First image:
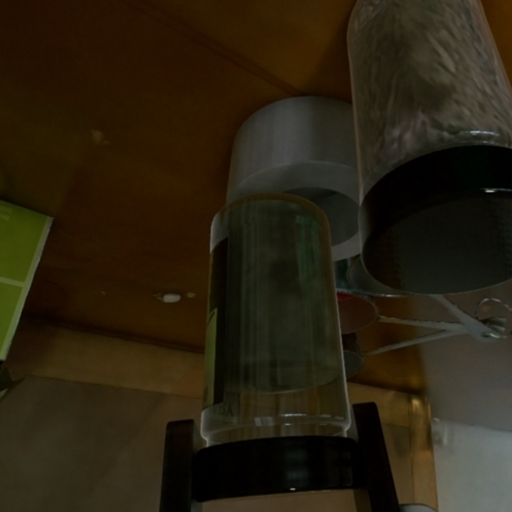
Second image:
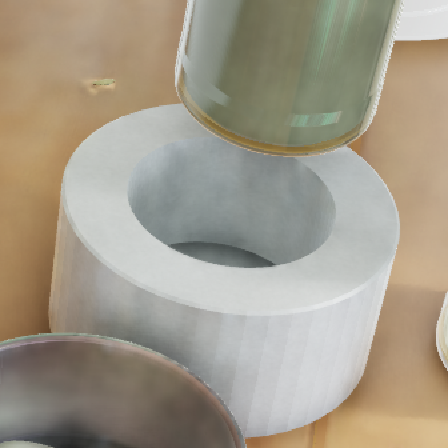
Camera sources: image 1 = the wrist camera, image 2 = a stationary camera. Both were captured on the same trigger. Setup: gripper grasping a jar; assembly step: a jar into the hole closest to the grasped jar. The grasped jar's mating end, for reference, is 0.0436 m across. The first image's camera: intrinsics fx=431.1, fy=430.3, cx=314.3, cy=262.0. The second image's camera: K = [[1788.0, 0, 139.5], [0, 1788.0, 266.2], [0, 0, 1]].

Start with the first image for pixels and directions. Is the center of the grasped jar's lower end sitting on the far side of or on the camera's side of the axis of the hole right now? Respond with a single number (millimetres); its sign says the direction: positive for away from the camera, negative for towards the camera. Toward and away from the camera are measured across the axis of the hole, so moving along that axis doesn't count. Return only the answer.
-14.9

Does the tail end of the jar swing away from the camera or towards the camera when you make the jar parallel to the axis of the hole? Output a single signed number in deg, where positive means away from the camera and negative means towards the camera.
-1

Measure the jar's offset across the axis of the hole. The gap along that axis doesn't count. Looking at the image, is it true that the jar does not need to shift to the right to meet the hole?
No
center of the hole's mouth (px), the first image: (310, 221)
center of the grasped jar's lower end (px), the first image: (271, 226)
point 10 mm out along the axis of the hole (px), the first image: (310, 241)
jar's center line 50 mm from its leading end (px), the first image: (274, 355)
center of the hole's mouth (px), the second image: (231, 199)
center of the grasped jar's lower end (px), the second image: (273, 95)
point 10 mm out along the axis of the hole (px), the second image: (238, 161)
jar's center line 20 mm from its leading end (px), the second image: (290, 19)
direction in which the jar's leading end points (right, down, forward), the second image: [-0.12, 0.72, 0.69]
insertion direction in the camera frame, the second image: [-0.11, 0.76, 0.64]
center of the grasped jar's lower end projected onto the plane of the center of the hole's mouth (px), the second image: (264, 146)
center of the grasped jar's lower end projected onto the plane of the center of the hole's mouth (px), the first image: (272, 198)

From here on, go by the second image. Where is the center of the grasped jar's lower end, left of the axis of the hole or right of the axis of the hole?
right

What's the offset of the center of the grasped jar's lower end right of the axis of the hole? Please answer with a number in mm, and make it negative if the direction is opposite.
4.7

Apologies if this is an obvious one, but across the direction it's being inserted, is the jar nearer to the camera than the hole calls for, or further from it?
further

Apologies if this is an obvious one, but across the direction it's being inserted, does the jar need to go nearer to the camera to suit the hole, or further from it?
nearer

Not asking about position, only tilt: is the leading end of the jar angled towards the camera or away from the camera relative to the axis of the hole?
away

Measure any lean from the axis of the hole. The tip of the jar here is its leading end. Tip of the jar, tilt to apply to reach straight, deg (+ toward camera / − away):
4°
